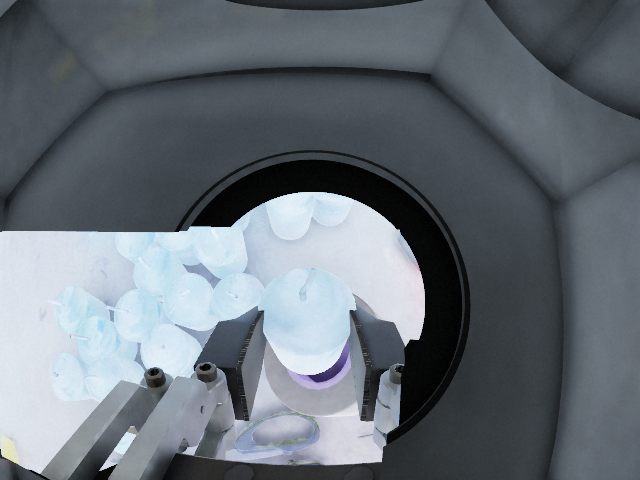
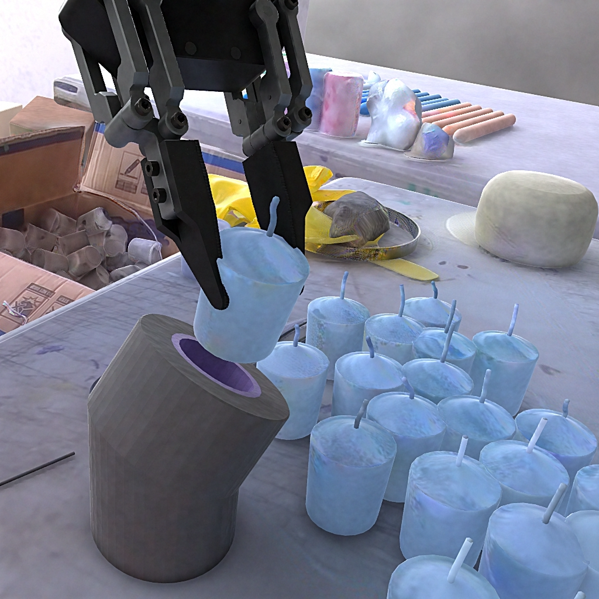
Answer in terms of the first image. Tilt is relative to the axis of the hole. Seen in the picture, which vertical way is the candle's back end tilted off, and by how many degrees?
Up, 18°
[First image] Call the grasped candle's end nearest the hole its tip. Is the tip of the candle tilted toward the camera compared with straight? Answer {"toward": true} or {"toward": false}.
{"toward": false}
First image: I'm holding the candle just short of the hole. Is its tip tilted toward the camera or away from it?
Away from the camera.
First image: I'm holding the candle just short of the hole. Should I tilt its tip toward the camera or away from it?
Toward the camera.
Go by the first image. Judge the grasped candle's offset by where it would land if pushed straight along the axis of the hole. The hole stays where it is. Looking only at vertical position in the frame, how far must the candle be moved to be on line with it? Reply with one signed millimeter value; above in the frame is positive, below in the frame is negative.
-1.1 mm
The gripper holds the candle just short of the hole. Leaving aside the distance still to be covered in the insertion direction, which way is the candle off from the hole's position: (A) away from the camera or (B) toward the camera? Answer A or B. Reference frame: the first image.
B
